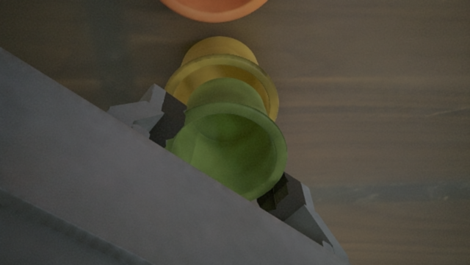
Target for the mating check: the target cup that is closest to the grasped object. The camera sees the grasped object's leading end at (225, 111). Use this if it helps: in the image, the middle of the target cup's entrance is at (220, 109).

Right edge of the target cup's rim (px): (269, 108)
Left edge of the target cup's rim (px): (171, 110)
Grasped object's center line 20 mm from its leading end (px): (224, 135)
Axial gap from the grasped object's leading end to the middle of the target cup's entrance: 3.3 mm
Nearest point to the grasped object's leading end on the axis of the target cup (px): (220, 113)
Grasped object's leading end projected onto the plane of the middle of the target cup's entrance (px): (225, 108)
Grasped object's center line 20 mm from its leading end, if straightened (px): (226, 137)

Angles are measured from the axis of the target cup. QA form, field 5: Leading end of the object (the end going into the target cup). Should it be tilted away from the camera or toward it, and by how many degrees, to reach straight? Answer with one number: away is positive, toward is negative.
-3°

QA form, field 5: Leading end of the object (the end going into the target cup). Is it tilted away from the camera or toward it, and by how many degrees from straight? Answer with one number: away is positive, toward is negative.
3°

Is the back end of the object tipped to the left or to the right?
left

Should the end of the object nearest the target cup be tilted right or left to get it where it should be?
left
